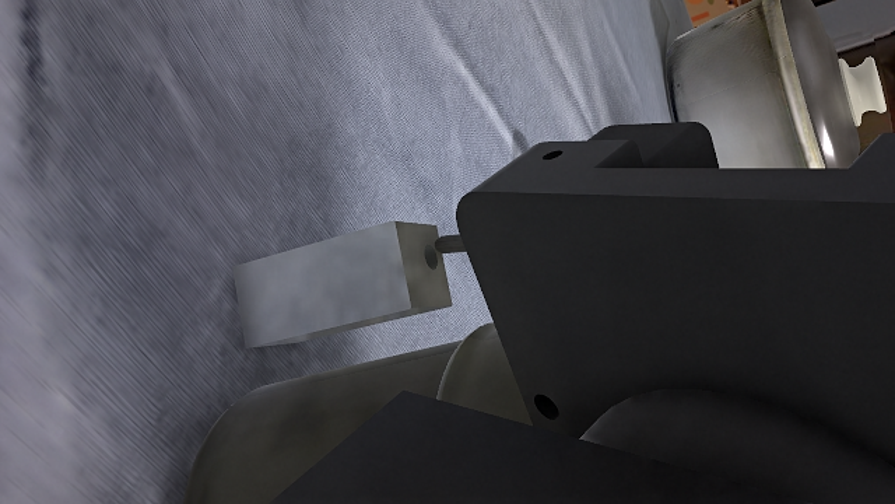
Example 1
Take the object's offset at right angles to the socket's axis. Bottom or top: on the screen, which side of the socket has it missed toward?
top

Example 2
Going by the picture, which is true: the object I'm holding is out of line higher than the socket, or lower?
higher

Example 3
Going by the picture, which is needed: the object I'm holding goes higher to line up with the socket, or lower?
lower

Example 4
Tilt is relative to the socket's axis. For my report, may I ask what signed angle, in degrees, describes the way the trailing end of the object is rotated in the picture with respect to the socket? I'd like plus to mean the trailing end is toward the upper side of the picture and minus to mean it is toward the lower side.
-8°

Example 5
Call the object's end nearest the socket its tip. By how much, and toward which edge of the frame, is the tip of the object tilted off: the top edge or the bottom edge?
8° toward the top edge

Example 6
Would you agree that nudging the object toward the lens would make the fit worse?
No

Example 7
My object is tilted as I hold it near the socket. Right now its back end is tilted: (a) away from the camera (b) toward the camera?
b

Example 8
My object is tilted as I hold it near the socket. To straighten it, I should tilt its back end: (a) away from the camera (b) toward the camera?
a
